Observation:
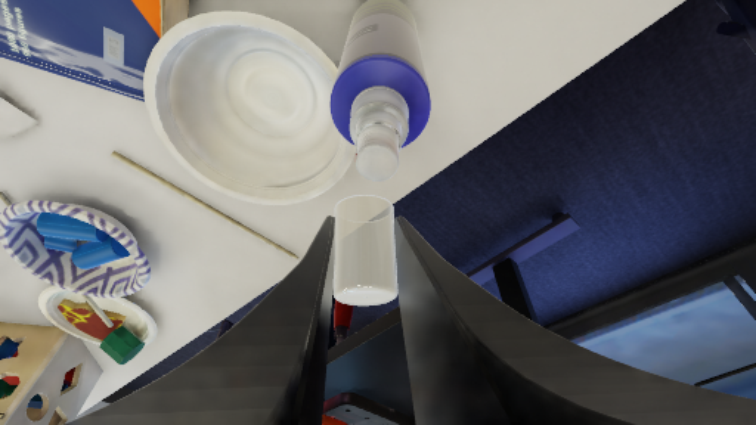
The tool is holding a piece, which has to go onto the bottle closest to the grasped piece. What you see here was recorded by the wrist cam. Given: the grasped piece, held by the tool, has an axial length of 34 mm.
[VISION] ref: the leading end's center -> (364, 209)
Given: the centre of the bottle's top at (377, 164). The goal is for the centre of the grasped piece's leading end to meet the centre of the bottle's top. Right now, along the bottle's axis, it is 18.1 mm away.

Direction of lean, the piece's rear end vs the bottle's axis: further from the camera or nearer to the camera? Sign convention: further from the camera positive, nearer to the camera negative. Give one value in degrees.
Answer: +22
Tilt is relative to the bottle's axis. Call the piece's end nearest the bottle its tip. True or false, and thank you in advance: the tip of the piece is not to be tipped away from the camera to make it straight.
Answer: False
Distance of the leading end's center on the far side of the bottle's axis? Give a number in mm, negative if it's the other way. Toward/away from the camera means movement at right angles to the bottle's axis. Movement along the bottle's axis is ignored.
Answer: +8.4
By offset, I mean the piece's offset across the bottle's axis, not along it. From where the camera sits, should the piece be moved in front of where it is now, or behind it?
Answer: in front
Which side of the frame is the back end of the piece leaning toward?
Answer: Right
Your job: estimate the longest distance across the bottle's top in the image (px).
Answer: 43 px
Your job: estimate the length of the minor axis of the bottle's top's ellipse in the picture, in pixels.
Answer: 36 px
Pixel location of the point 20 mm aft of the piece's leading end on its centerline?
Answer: (365, 259)
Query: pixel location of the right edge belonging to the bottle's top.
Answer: (399, 166)
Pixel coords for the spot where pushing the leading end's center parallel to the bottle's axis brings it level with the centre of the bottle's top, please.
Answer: (366, 181)
